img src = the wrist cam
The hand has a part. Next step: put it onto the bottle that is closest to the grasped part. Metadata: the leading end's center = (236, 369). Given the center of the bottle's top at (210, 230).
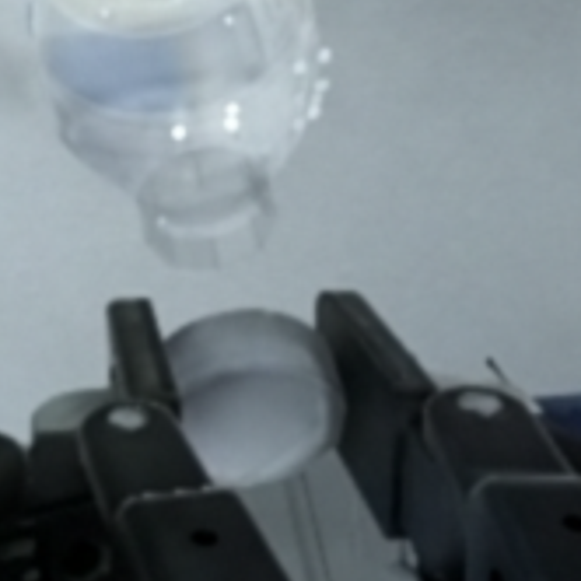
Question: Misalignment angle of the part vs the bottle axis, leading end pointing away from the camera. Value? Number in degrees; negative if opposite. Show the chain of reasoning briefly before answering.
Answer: If it were straight, the part would be seen about 58° from end-on
It's seen about 51° from end-on
Its rear end leans 58 - 51 = 7° toward the camera, so its leading end points away from the camera
Answer: +7
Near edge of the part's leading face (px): (223, 307)
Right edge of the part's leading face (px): (330, 352)
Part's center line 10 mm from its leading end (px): (248, 421)
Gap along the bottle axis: 31.3 mm
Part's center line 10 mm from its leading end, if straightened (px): (247, 425)
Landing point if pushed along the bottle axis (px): (207, 222)
